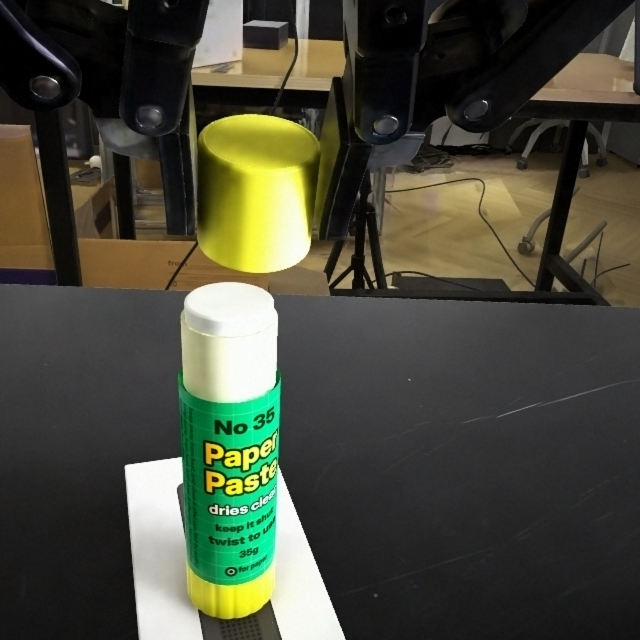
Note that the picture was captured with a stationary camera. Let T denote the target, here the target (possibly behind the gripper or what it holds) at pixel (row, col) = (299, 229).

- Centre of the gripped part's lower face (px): (254, 238)
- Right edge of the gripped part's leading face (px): (310, 241)
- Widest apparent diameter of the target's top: 91 px
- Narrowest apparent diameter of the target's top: 38 px
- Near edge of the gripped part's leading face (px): (254, 273)
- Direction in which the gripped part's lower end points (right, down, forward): [-0.11, 0.75, 0.65]
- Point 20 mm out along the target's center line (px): (228, 230)
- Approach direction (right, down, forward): [-0.05, 0.89, 0.45]
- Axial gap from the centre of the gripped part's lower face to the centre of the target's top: 17.2 mm
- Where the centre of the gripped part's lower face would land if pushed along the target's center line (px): (253, 296)
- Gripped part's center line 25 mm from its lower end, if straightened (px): (255, 145)

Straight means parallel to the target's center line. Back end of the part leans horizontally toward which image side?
Right

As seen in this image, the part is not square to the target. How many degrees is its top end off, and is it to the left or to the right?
2 degrees, to the right

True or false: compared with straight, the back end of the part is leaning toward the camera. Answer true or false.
true

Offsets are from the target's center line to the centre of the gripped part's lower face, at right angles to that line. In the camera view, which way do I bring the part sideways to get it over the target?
To the left

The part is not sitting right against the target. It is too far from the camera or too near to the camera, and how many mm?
Too far from the camera, by 1.7 mm.

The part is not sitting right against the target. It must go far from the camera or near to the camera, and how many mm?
Near to the camera, by 1.7 mm.
